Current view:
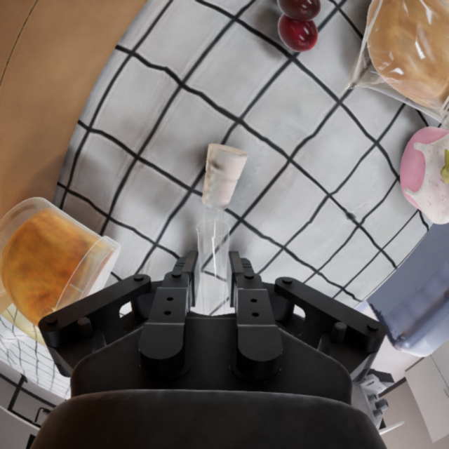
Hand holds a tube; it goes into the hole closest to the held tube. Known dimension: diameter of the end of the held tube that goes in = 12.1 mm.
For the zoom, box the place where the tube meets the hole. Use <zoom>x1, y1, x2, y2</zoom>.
<zoom>140, 150, 250, 260</zoom>
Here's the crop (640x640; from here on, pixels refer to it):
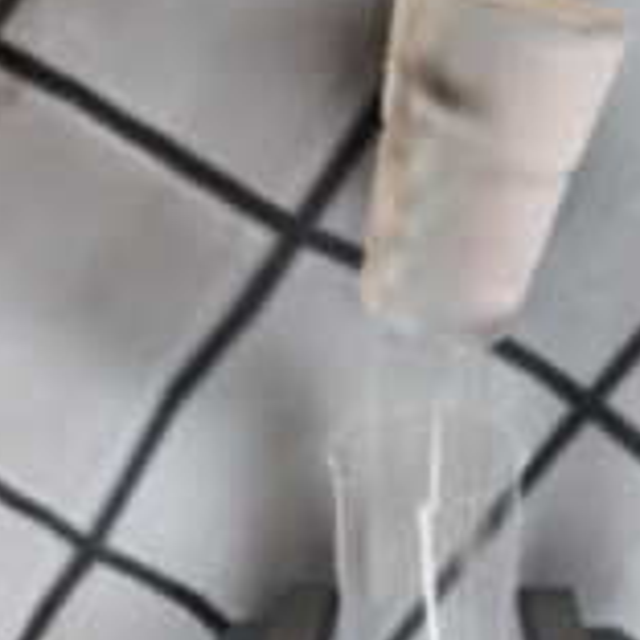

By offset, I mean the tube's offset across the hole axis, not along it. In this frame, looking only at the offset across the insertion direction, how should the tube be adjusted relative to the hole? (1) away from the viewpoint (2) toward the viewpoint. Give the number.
2

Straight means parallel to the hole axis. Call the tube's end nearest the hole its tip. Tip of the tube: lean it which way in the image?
Right
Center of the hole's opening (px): [434, 313]
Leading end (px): [428, 337]
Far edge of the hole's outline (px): [440, 289]
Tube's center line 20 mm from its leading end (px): [428, 511]
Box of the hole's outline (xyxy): [366, 284, 501, 344]
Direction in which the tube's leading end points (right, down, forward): [0.02, -0.89, -0.45]
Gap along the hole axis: 3.7 mm
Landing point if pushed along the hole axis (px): [437, 303]
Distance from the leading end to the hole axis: 2.8 mm
